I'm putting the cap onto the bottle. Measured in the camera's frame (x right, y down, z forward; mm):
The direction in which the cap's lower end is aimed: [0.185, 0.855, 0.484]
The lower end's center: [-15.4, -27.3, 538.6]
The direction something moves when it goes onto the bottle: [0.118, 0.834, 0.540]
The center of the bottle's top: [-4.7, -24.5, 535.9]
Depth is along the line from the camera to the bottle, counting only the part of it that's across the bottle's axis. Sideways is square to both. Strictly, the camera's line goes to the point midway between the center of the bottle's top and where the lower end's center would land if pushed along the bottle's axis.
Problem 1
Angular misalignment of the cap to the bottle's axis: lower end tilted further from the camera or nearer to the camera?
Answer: Nearer
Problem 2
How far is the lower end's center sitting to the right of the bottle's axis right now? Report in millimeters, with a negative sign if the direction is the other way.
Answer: -10
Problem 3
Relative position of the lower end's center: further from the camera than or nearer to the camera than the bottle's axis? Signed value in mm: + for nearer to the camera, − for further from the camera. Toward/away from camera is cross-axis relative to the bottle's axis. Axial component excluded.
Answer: -5
